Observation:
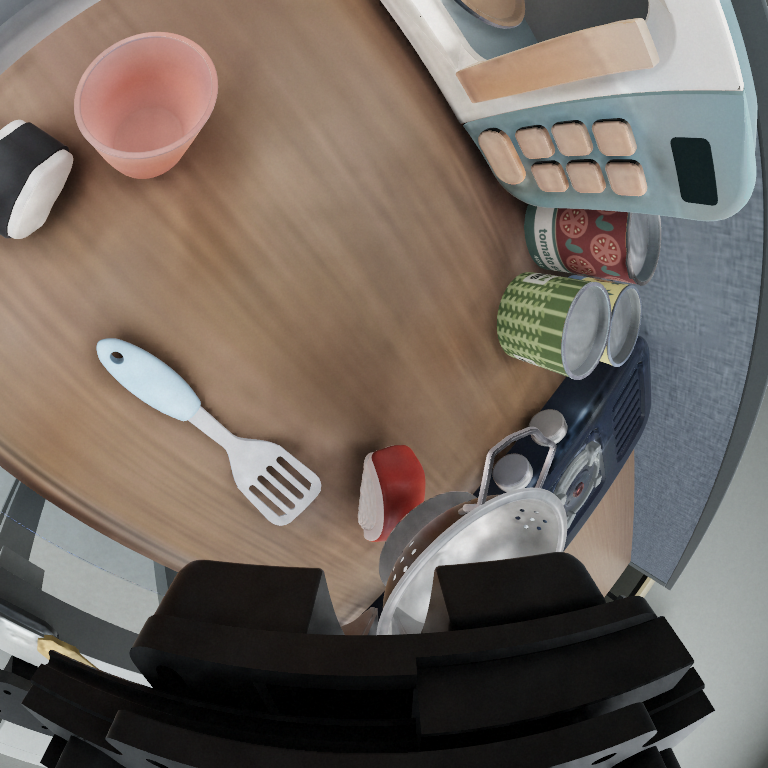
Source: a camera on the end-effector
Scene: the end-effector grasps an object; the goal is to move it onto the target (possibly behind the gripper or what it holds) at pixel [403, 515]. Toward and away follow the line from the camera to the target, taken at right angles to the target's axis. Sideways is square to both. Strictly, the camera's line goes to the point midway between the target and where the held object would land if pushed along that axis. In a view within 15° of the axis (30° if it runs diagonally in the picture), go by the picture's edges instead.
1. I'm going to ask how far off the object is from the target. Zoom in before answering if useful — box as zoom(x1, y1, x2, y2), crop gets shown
zoom(350, 460, 530, 640)
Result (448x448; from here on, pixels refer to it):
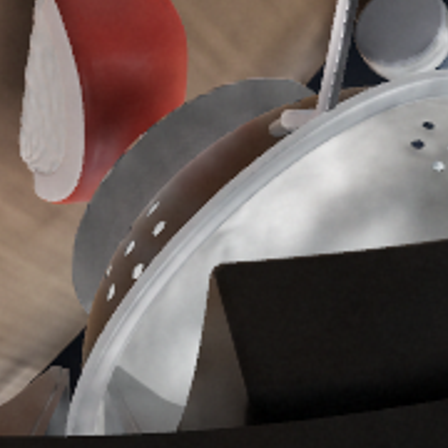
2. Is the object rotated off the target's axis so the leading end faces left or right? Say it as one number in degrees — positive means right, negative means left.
1
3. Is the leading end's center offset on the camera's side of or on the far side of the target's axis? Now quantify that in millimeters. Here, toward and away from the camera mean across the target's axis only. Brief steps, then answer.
Leading end at (212, 214), target at (133, 138)
Gap along the axis ≈ 29.0 mm
Pushed straight on, it lands at (127, 132)
Its miss has a component of 8.0 px towards the camera
Scale that way ≈ 2.91 px/mm
Offset = 8.0 / 2.91 = 2.7 mm
=> camera's side, 2.7 mm
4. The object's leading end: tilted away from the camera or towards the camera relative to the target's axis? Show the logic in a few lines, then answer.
If it were straight, the object would be seen about 59° from end-on
It's seen about 52° from end-on
Its tail end leans 59 - 52 = 7° towards the camera, so its leading end points away from the camera
=> away
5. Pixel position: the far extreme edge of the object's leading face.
(274, 272)
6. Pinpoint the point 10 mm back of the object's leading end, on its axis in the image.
(242, 243)
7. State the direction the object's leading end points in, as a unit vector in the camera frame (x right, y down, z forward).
[-0.45, -0.24, 0.86]
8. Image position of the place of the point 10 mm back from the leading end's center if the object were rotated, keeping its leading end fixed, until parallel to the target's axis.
(245, 244)
